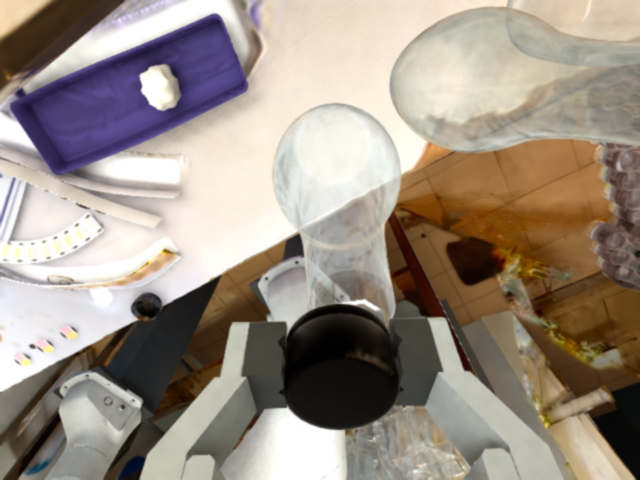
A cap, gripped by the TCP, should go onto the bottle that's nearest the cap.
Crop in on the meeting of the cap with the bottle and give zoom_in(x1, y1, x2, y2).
zoom_in(240, 220, 460, 440)
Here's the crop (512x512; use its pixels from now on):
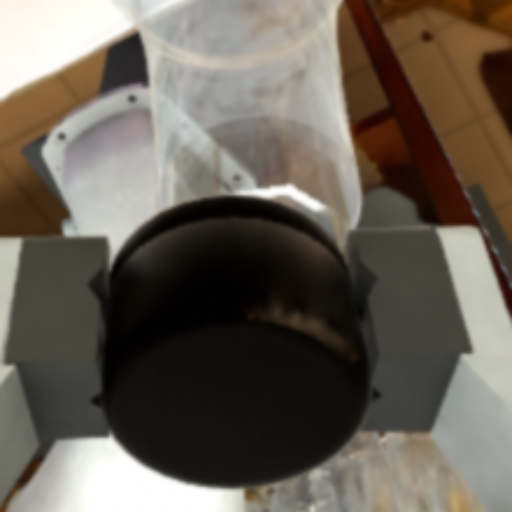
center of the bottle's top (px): [264, 262]
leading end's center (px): [228, 289]
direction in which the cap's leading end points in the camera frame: [-0.01, -0.47, 0.88]
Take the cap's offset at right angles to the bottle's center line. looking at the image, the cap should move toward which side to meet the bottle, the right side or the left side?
the right side
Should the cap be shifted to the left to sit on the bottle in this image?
No
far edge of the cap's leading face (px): [236, 373]
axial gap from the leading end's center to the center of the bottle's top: 4.6 mm
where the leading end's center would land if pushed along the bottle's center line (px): [226, 264]
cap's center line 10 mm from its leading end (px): [232, 351]
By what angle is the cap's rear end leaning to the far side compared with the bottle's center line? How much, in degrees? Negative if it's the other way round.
+3
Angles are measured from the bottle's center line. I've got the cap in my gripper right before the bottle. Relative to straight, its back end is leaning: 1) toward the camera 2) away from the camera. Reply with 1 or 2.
2
